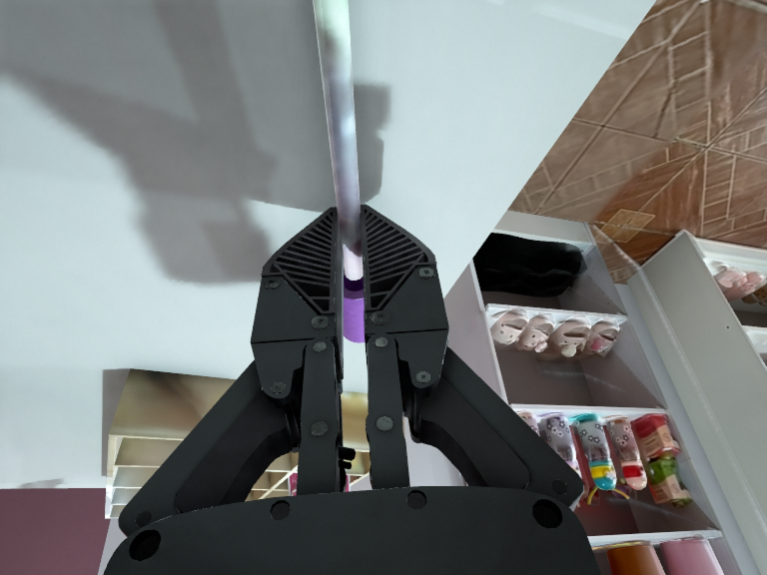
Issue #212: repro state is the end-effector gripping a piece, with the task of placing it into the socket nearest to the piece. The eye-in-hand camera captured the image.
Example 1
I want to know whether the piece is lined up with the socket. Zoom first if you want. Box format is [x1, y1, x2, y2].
[330, 220, 430, 320]
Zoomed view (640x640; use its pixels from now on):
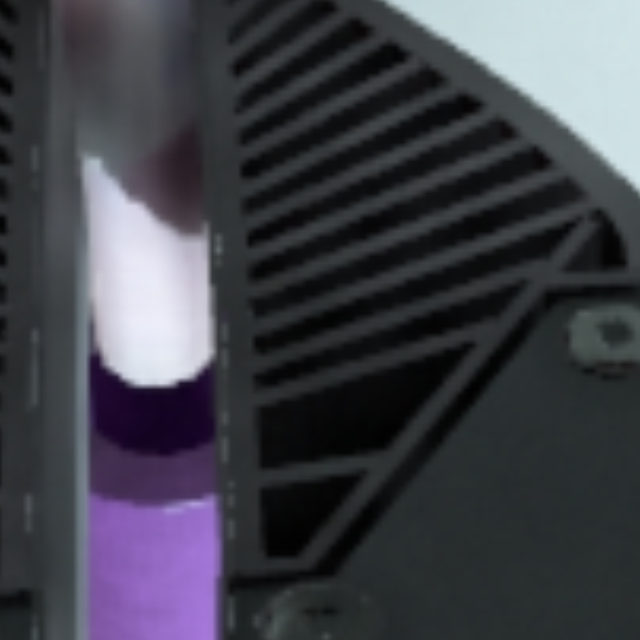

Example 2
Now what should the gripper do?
Shift the piece 3 mm toward the viewer. Then slide it straight in.

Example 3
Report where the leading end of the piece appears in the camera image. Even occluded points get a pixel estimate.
(158, 353)

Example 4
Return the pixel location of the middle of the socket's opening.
(161, 387)

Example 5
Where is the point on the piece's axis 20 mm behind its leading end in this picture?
(143, 180)

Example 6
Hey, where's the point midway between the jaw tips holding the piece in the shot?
(136, 95)

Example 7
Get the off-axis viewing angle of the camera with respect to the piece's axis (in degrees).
36.2

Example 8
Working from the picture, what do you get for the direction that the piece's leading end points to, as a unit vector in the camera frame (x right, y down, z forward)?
[0.00, 0.57, 0.82]

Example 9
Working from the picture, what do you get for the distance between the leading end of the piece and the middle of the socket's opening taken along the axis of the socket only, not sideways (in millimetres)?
1

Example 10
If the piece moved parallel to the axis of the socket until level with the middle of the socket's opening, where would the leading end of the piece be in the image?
(159, 359)

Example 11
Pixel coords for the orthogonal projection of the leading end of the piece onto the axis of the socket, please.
(161, 381)
